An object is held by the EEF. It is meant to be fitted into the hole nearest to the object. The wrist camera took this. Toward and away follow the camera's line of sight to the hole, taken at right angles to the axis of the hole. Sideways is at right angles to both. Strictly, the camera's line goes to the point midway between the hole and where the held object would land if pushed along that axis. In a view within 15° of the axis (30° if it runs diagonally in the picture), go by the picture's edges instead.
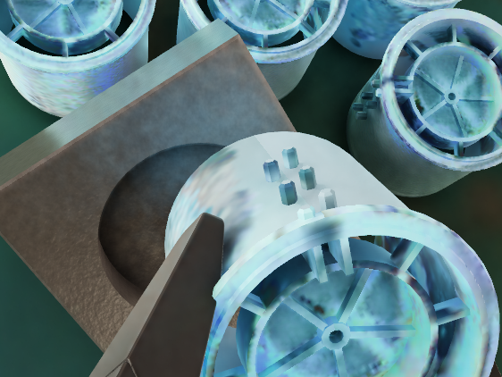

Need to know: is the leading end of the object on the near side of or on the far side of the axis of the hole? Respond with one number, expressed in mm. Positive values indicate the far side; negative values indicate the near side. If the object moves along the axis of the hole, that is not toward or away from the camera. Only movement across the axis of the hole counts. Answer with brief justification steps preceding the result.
Leading end at (276, 239), hole at (198, 237)
Gap along the axis ≈ 37.7 mm
Pushed straight in, it lands at (244, 186)
Its miss has a component of 26.2 px to the near side
Scale that way ≈ 3.39 px/mm
Offset = 26.2 / 3.39 = 7.7 mm
Final answer: -7.7
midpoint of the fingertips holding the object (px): (328, 276)
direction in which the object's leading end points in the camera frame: [-0.28, -0.39, 0.88]
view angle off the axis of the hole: 24°
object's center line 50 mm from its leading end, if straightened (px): (344, 348)
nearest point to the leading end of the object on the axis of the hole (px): (222, 298)
